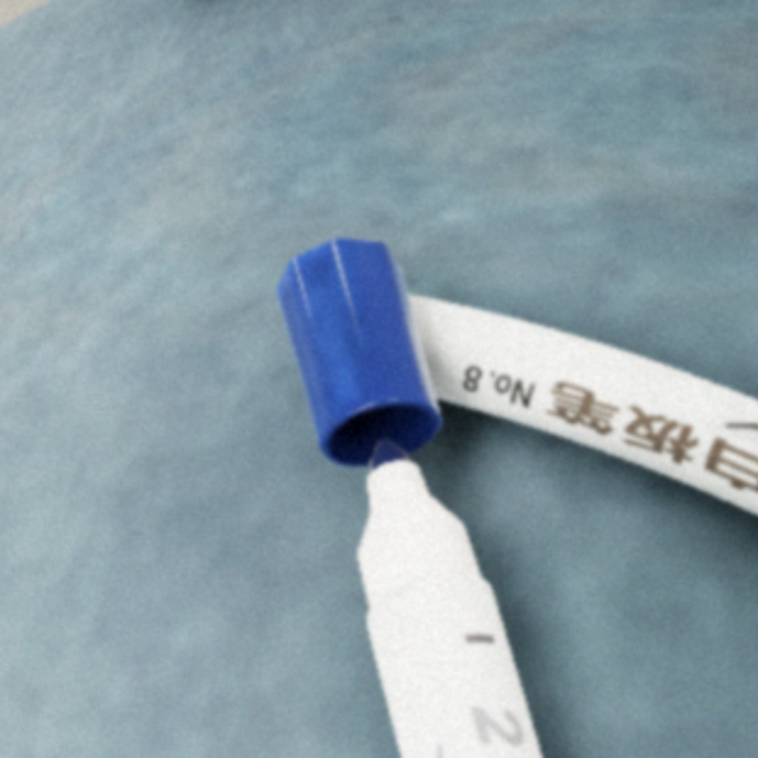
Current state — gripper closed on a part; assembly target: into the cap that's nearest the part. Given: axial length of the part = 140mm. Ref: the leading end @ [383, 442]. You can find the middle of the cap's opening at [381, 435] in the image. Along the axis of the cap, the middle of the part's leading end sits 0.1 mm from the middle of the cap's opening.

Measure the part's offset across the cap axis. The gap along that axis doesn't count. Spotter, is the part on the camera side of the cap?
No

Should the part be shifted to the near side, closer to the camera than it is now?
Yes

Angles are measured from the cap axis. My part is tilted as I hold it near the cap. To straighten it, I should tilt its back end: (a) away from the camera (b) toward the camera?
a

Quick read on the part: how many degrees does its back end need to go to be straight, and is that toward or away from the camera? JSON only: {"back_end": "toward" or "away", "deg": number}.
{"back_end": "away", "deg": 6}
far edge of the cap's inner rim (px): [388, 460]
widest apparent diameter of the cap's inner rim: 109 px
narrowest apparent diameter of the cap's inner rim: 53 px
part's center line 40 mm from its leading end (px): [457, 708]
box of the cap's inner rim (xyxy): [327, 404, 434, 464]
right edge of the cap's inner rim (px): [434, 421]
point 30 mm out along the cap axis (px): [437, 638]
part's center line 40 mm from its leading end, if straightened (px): [460, 719]
